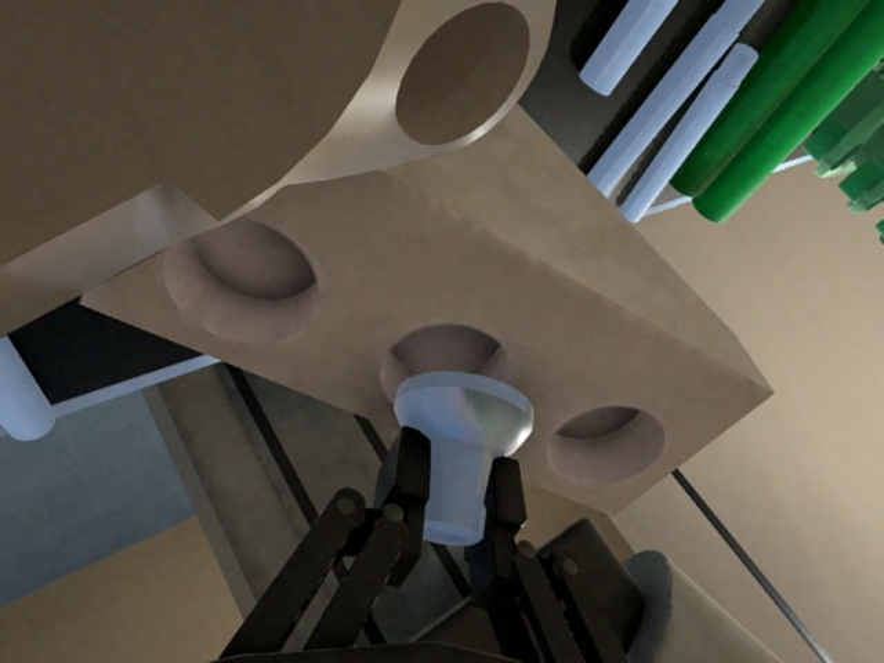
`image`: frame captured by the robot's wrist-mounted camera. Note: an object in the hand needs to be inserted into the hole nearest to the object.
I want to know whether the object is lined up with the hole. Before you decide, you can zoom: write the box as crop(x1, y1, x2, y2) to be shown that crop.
crop(320, 220, 710, 610)
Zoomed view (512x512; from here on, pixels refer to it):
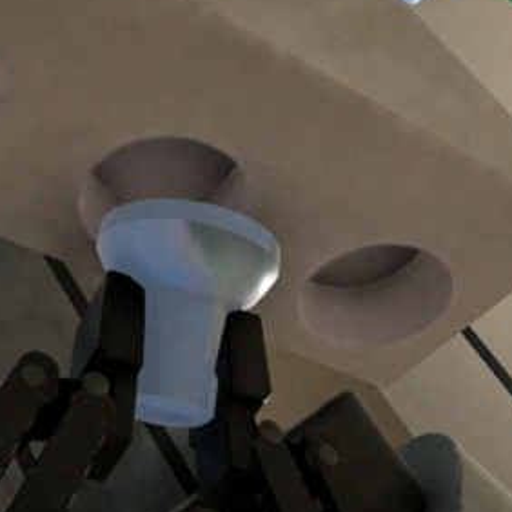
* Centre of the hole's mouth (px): [164, 205]
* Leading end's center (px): [189, 243]
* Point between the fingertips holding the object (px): [167, 320]
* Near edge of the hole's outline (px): [159, 136]
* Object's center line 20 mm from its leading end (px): [173, 342]
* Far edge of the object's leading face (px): [196, 279]
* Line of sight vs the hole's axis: 42°
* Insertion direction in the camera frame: [-0.02, -0.61, 0.79]
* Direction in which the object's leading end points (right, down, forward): [0.16, -0.83, 0.53]
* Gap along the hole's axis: 11.3 mm
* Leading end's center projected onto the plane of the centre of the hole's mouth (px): [186, 204]
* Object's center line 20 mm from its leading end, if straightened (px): [195, 324]
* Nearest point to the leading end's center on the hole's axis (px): [166, 244]
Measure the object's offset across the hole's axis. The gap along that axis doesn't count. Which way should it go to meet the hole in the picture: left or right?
Left
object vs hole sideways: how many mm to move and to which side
4.5 mm, left
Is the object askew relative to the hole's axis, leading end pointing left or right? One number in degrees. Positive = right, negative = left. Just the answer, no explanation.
12
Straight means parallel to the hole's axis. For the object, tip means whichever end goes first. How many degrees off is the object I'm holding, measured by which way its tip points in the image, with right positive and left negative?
12°
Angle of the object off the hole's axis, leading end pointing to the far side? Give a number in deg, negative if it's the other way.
-19
